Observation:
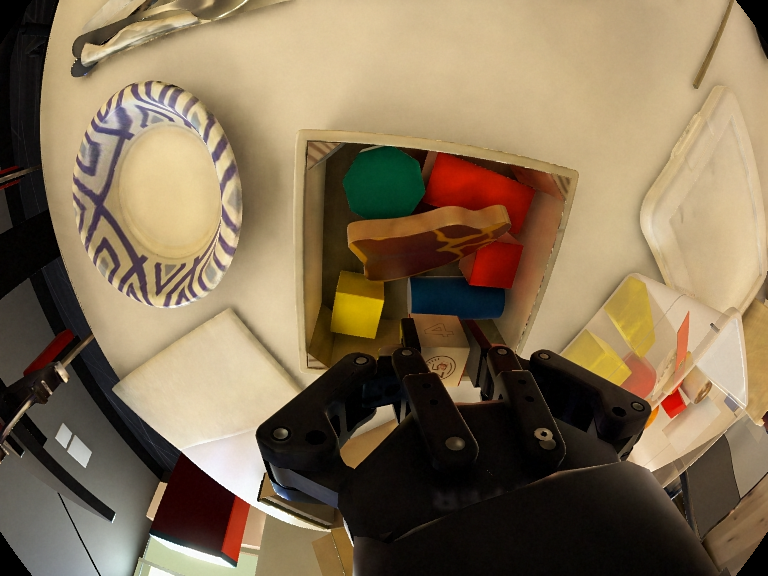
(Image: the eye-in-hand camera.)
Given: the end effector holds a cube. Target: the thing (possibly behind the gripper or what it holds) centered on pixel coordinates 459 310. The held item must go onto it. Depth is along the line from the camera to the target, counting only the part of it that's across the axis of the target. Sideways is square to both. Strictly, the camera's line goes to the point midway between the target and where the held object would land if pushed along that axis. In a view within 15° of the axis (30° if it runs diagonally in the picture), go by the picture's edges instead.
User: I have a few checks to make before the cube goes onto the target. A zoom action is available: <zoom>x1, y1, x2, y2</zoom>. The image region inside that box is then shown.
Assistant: <zoom>290, 180, 580, 470</zoom>
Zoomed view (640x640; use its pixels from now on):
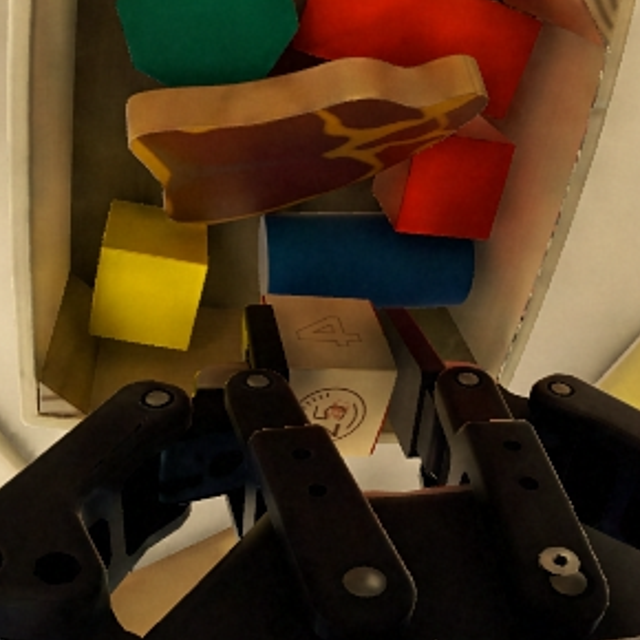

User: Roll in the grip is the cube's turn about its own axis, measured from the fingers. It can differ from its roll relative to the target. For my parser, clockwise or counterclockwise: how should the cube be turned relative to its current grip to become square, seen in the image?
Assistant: counterclockwise

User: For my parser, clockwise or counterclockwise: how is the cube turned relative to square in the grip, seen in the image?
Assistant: clockwise

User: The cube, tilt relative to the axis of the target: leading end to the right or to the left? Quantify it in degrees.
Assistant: 0°

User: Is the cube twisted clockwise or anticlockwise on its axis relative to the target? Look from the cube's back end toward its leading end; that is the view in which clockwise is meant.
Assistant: clockwise

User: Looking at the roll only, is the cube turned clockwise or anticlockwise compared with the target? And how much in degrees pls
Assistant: clockwise, 6°

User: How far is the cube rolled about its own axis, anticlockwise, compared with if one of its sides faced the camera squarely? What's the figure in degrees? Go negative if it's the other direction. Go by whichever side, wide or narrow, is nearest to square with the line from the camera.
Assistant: -22

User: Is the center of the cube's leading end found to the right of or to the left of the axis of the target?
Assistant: left

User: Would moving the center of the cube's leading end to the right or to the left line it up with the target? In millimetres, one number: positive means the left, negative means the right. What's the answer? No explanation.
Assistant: -22.4

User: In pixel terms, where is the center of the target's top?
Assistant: (374, 287)

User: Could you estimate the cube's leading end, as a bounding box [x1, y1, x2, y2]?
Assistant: [245, 292, 371, 381]

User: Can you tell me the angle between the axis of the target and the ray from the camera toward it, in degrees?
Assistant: 35°

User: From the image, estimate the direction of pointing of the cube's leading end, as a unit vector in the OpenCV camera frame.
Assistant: [-0.04, -0.49, 0.87]

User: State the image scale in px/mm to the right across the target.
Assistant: 3.5

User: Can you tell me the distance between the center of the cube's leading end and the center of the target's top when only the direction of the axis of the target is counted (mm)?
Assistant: 12.9 mm

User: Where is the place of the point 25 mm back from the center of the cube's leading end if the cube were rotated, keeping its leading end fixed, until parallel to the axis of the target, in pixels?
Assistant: (321, 401)

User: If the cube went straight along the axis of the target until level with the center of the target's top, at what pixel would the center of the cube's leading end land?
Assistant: (300, 313)

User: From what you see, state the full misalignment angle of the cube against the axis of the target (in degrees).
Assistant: 2°
